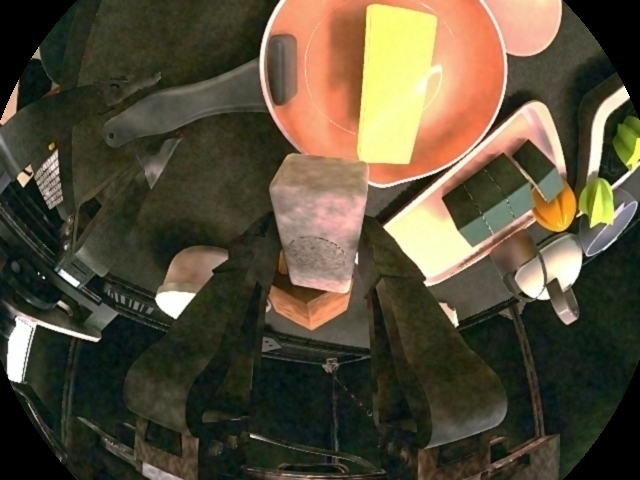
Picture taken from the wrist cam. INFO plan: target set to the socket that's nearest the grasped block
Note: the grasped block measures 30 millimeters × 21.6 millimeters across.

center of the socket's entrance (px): [307, 256]
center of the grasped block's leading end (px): [322, 273]
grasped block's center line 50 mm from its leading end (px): [321, 202]
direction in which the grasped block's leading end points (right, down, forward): [0.01, 0.61, 0.79]
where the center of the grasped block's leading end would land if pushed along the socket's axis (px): [322, 273]
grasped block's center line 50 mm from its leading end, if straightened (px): [322, 201]
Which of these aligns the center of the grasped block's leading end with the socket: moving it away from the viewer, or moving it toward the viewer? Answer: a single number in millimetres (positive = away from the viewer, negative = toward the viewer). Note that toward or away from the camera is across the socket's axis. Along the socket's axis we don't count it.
11.9
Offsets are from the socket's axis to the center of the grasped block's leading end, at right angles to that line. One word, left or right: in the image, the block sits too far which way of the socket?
right
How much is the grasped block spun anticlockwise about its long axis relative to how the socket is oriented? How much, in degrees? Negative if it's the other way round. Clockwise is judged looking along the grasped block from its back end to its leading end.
-13
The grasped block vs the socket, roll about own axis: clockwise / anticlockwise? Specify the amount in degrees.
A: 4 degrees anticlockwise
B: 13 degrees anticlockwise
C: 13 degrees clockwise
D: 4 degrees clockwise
C
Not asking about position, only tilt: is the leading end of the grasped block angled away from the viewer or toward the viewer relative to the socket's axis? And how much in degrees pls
0 degrees
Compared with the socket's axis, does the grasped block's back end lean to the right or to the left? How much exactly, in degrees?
0 degrees
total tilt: 0 degrees
